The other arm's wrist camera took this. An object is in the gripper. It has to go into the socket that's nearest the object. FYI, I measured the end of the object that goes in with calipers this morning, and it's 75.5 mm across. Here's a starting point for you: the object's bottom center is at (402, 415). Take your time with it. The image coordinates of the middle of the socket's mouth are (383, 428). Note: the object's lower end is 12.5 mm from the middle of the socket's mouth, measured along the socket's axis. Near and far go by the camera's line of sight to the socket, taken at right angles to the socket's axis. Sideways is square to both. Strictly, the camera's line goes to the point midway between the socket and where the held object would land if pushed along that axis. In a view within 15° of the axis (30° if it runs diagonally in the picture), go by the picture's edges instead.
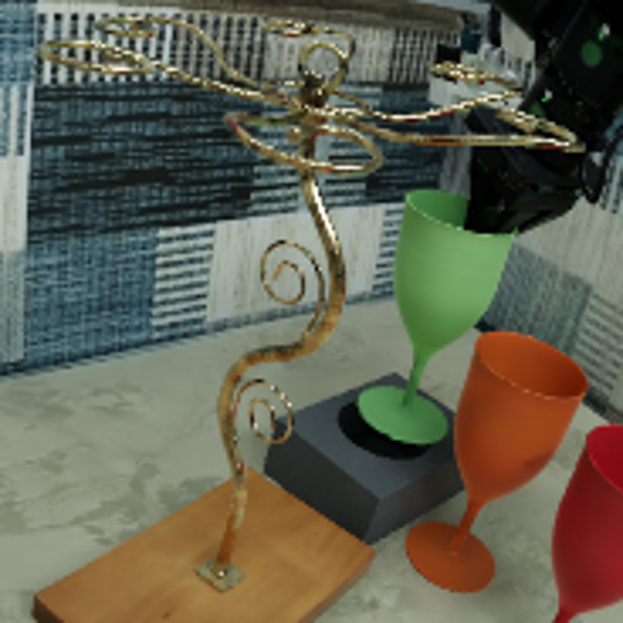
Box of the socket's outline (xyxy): [337, 400, 429, 459]
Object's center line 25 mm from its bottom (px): (411, 387)
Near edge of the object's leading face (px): (394, 439)
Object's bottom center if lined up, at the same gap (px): (388, 415)
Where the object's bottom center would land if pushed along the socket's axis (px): (398, 429)
